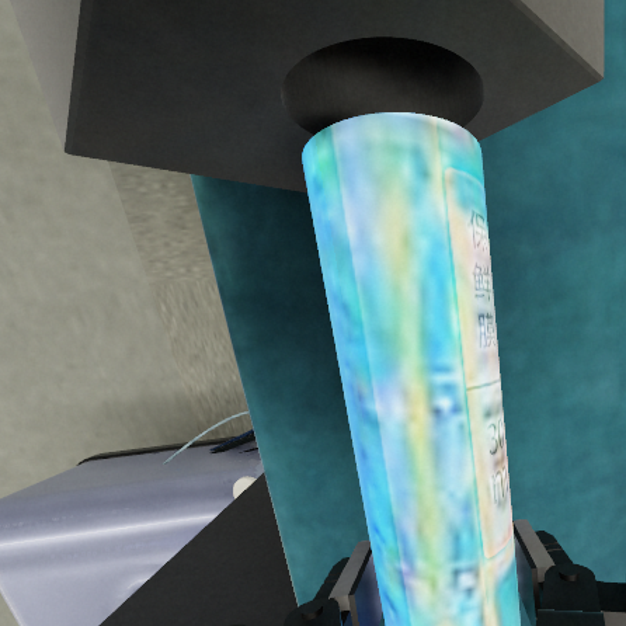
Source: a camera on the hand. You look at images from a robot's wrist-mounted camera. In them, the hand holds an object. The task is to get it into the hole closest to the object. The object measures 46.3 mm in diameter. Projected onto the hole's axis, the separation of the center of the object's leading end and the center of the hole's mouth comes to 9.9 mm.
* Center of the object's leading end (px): (395, 163)
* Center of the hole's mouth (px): (387, 107)
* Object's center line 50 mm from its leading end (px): (419, 352)
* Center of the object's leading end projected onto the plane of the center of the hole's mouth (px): (388, 119)

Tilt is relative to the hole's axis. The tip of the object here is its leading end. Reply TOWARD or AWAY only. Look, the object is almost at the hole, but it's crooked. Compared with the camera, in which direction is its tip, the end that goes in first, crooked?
AWAY

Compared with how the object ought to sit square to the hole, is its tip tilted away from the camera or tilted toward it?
Away from the camera

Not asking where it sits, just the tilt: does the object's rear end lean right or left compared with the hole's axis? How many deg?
Left, 1 degree

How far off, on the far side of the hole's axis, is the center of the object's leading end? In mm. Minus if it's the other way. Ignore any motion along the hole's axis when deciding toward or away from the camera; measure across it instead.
5.8

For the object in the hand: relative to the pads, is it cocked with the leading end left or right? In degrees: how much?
0 degrees
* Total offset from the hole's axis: 5.8 mm
